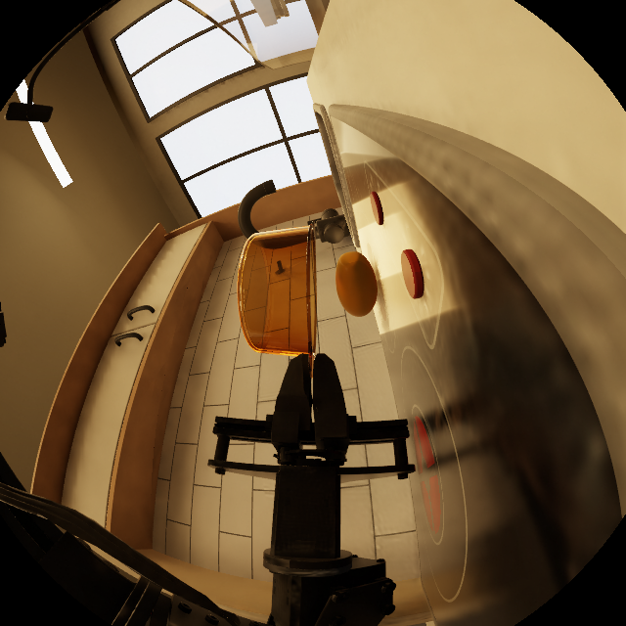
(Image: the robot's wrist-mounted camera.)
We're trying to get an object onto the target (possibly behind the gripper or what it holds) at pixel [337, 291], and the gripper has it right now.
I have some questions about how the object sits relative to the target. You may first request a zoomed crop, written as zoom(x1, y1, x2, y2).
zoom(130, 210, 410, 490)
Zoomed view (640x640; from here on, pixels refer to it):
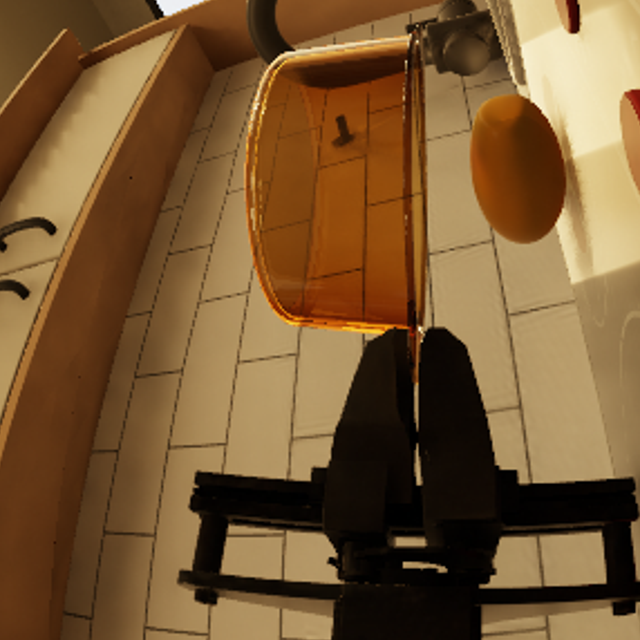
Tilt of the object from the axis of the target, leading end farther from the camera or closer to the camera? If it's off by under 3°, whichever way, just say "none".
Farther
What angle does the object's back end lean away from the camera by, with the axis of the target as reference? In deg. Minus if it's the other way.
-6
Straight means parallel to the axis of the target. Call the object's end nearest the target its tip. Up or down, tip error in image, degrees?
Down 12°
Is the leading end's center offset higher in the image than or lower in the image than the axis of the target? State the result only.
Higher
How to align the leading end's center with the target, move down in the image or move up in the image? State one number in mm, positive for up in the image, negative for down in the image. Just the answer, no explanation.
-3.2
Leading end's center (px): (421, 186)
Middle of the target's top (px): (474, 186)
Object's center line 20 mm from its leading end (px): (350, 187)
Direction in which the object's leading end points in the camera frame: [1.00, -0.01, -0.05]
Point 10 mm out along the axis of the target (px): (439, 194)
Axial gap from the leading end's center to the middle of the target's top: 14.2 mm
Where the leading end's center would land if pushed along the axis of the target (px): (471, 174)
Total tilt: 14°
